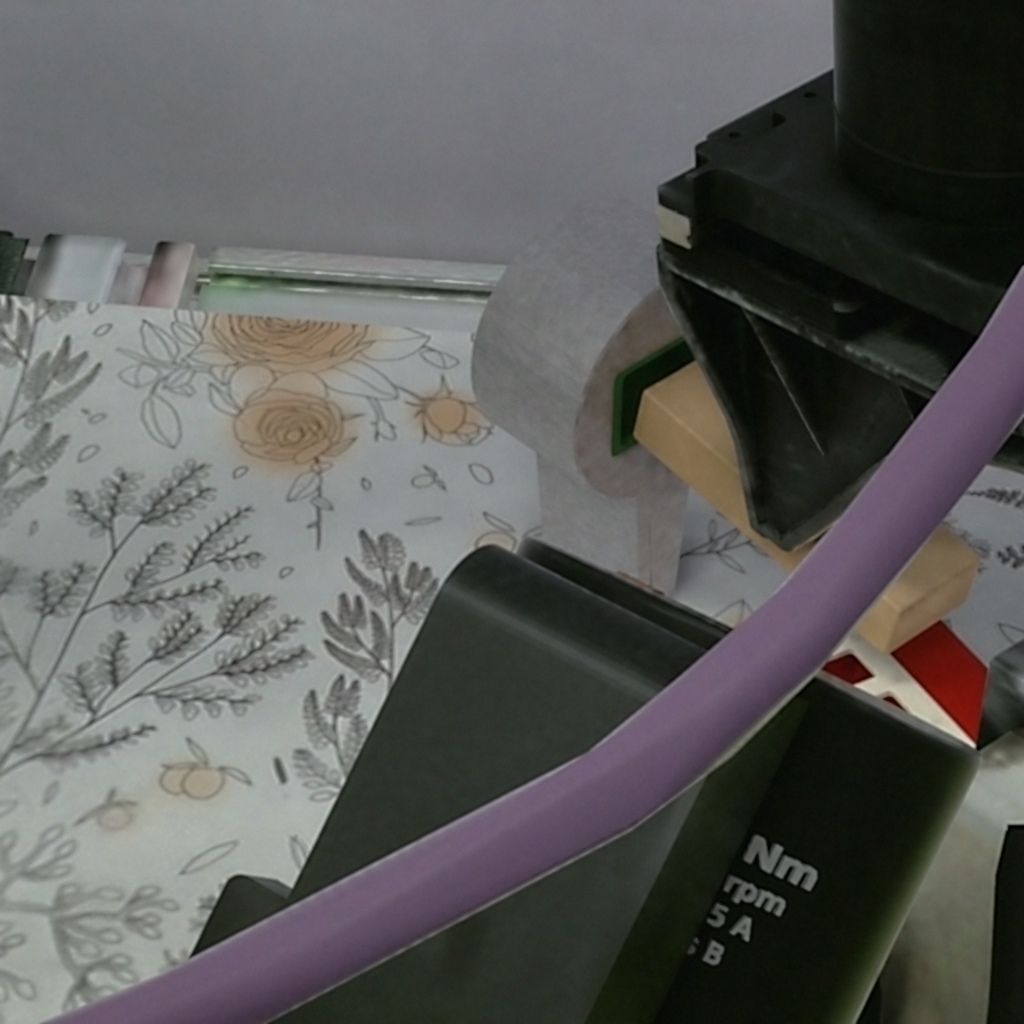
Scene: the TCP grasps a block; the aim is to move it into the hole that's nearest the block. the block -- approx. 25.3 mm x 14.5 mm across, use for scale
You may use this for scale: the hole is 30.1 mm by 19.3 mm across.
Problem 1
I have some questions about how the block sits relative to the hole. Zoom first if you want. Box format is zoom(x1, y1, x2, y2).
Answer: zoom(440, 110, 1010, 680)
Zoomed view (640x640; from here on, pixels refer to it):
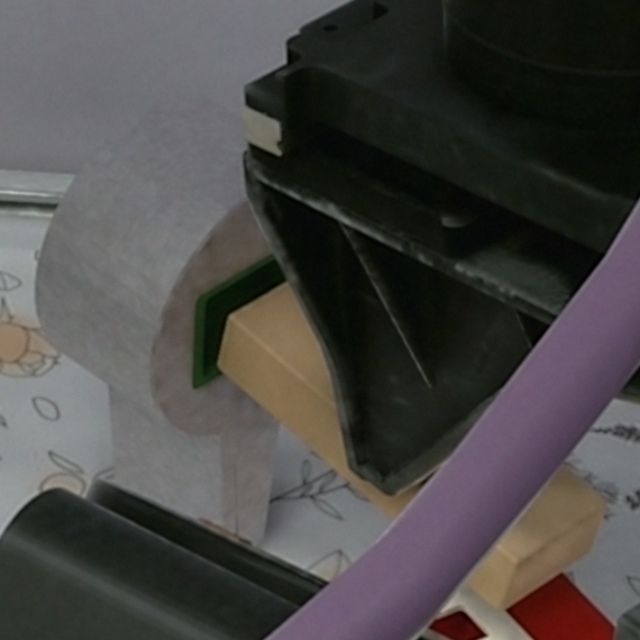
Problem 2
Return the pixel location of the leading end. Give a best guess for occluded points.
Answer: (268, 313)
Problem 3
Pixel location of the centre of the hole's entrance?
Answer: (260, 306)
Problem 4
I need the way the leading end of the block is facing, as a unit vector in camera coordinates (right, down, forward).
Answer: [-0.67, -0.60, 0.44]
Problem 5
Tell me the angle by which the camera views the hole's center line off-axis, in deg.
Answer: 58
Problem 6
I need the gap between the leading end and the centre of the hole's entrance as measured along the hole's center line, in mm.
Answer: 2.8
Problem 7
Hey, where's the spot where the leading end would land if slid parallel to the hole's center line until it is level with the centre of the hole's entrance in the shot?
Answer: (257, 306)
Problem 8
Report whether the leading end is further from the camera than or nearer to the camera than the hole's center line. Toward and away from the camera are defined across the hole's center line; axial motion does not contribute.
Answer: nearer
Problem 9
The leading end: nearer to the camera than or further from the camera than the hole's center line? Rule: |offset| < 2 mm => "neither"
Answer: neither
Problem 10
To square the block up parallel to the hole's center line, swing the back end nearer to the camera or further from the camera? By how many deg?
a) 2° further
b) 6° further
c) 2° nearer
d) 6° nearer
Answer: d
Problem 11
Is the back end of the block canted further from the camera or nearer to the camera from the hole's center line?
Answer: further
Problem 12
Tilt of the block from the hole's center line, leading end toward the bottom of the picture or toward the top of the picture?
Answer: up
